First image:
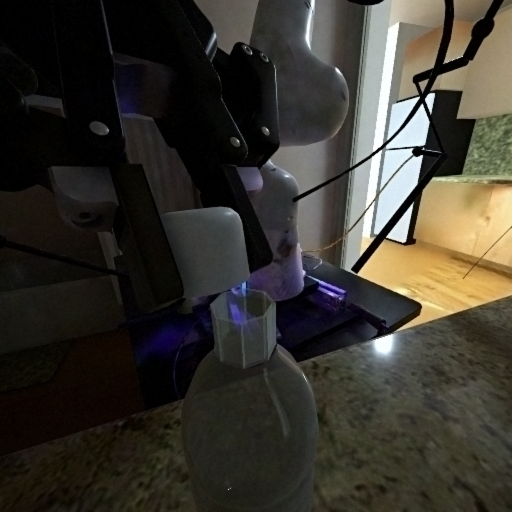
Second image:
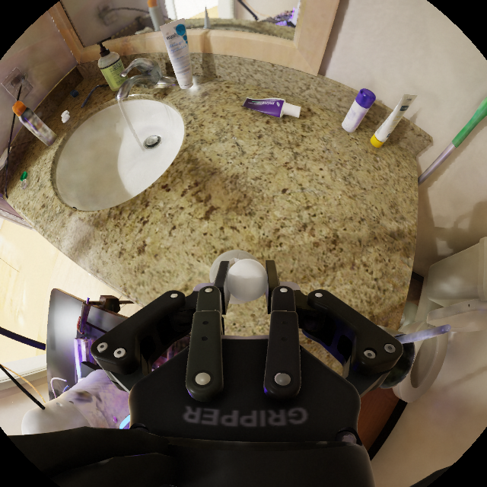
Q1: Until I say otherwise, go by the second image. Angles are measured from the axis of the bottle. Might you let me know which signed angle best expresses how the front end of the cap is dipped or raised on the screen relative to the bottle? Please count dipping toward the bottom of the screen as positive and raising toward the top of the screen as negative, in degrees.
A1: -10°
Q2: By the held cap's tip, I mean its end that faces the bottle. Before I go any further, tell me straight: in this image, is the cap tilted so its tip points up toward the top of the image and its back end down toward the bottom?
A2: Yes
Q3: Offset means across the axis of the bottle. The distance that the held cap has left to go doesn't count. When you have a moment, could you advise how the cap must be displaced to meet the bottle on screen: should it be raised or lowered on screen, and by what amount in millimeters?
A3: Raised, 5 mm
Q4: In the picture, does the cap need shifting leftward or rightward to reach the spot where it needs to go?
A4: It needs shifting leftward.
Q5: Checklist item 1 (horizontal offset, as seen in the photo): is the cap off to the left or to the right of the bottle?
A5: Right
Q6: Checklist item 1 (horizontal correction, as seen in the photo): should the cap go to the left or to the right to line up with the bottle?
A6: Left
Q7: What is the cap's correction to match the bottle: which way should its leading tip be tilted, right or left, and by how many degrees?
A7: Left, 3 degrees
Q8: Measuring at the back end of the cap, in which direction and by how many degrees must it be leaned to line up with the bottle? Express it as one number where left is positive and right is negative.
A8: -3°
